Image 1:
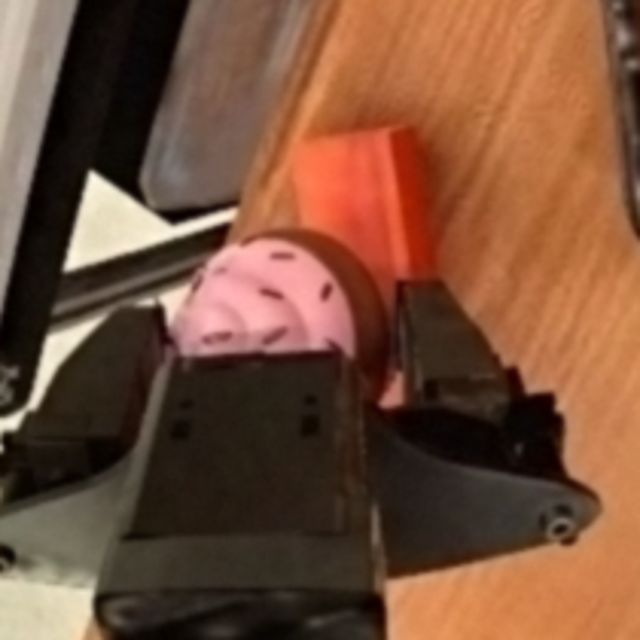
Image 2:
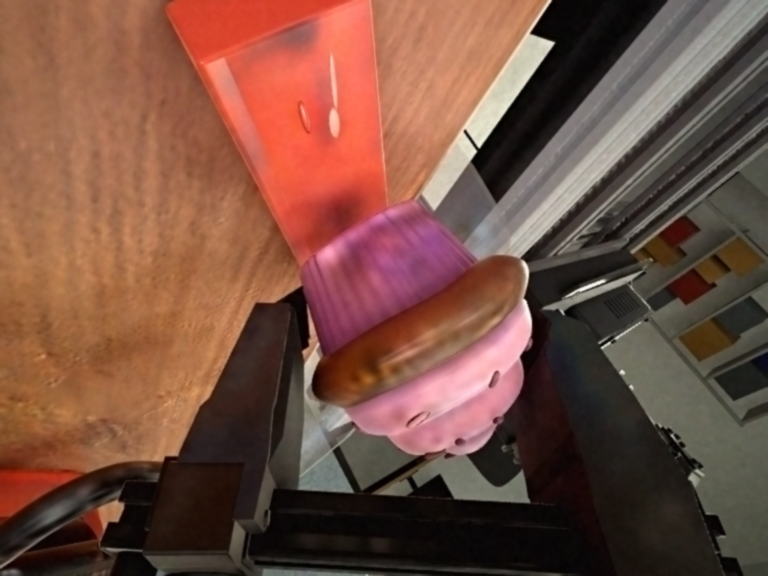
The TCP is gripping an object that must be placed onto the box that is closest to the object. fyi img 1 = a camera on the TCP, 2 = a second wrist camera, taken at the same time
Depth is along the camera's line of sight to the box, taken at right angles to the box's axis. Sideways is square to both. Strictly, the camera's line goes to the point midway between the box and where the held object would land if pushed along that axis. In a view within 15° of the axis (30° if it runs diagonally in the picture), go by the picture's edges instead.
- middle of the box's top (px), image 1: [367, 328]
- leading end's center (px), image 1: [347, 351]
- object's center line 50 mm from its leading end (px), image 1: [200, 333]
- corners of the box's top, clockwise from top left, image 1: [286, 145], [388, 130], [445, 505], [345, 498]
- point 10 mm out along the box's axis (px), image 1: [346, 340]
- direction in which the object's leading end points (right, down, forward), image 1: [0.63, 0.28, 0.73]
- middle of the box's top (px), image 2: [336, 206]
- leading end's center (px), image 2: [356, 235]
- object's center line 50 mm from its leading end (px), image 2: [473, 426]
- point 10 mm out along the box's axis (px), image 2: [356, 237]
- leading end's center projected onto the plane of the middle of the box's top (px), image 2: [334, 200]
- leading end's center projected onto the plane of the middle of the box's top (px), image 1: [369, 338]
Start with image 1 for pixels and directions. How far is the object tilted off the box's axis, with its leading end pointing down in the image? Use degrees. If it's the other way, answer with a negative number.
20
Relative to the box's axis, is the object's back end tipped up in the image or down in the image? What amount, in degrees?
up, 20°
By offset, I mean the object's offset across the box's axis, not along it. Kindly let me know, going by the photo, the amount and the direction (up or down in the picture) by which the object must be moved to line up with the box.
Up, 2.3 mm
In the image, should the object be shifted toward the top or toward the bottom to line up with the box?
Toward the top
